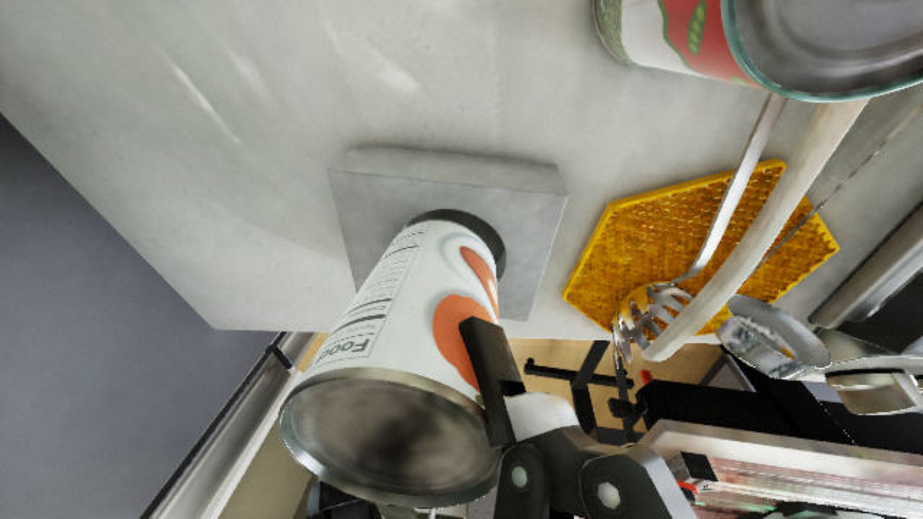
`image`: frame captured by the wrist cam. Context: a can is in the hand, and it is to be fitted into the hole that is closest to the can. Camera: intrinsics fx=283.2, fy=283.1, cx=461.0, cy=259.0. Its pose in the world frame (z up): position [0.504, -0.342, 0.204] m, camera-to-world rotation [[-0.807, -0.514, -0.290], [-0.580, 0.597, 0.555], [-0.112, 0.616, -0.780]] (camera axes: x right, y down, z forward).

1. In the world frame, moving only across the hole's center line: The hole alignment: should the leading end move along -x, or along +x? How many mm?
4 mm -x
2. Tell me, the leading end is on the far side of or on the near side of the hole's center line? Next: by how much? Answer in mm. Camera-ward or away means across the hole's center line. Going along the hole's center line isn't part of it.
0 mm
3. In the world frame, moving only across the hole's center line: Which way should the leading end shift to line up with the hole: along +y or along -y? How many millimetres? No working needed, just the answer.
2 mm -y
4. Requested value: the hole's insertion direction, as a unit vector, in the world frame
[0.00, 0.00, -1.00]
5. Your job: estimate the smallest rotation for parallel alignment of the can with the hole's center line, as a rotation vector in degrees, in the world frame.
[-9, -4, 0]
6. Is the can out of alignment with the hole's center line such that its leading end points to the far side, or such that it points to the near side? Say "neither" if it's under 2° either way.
far side
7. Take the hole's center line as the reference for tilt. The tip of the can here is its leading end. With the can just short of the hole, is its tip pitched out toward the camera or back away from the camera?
Back away from the camera
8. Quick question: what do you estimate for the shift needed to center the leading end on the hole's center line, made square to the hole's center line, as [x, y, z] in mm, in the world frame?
[-4.5, -1.8, 0.0]
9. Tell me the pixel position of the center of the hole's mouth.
(450, 259)
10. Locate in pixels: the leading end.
(440, 271)
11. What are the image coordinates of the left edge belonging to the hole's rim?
(395, 245)
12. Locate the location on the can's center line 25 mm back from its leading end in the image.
(434, 293)
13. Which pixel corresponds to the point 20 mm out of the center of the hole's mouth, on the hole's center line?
(446, 278)
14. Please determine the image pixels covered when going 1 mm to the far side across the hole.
1.1
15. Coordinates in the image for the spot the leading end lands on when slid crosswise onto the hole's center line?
(447, 273)
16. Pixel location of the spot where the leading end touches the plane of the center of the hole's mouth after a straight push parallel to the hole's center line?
(444, 257)
